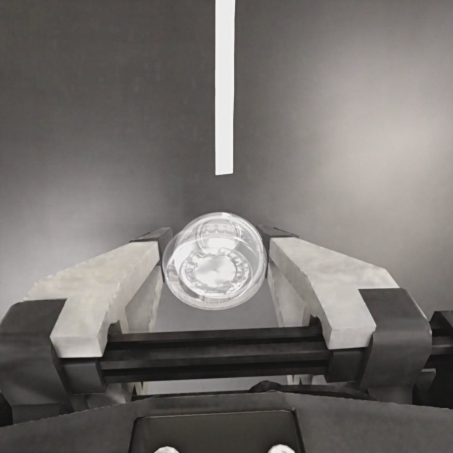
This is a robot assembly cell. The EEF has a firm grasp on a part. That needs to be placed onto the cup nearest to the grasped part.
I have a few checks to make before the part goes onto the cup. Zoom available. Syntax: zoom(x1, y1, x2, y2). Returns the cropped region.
zoom(120, 150, 320, 350)
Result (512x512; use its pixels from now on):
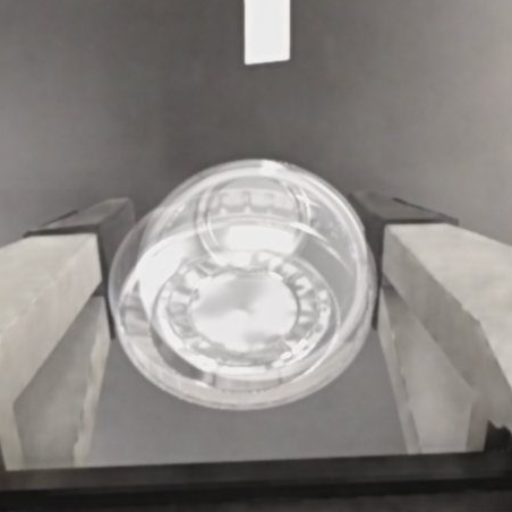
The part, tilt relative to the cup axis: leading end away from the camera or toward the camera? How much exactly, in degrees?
toward, 17°
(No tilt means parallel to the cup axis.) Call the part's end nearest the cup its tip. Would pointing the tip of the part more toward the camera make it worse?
Yes
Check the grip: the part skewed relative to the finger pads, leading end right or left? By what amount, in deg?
0°
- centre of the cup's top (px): (255,276)
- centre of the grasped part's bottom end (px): (243,294)
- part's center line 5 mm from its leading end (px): (244,313)
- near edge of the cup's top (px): (254,160)
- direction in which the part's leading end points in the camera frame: [-0.05, -0.54, 0.84]
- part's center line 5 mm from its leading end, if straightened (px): (243,305)
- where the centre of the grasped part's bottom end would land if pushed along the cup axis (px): (243,279)
